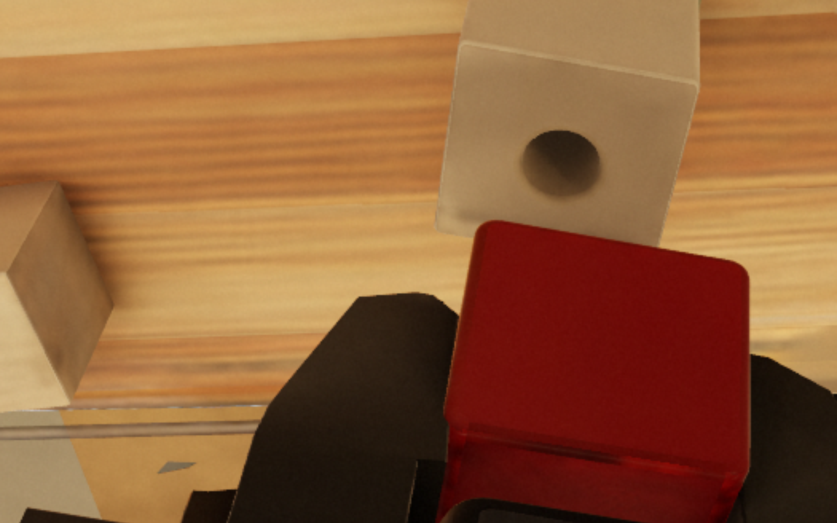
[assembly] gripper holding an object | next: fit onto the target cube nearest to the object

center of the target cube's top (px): (561, 162)
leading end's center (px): (590, 329)
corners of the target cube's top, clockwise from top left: (457, 40), (703, 83), (655, 272), (431, 235)
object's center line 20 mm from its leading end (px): (577, 471)
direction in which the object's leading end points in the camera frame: [0.07, -0.75, 0.66]
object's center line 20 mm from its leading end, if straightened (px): (581, 451)
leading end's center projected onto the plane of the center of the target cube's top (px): (601, 165)
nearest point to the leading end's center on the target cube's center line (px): (544, 325)
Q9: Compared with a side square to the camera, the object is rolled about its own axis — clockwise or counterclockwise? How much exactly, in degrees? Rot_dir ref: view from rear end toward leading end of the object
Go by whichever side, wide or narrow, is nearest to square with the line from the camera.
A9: clockwise, 7°
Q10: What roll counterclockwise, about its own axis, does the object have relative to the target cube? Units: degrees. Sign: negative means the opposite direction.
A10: -1
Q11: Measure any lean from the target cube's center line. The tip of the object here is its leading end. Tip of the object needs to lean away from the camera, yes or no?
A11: Yes
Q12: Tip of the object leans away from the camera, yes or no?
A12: No
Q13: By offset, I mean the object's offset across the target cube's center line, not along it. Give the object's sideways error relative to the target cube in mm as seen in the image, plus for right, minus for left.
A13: +5.2 mm
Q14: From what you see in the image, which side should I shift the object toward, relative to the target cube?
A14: The left
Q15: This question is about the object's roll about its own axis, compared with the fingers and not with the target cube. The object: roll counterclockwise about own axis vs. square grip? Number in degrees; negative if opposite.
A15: 0
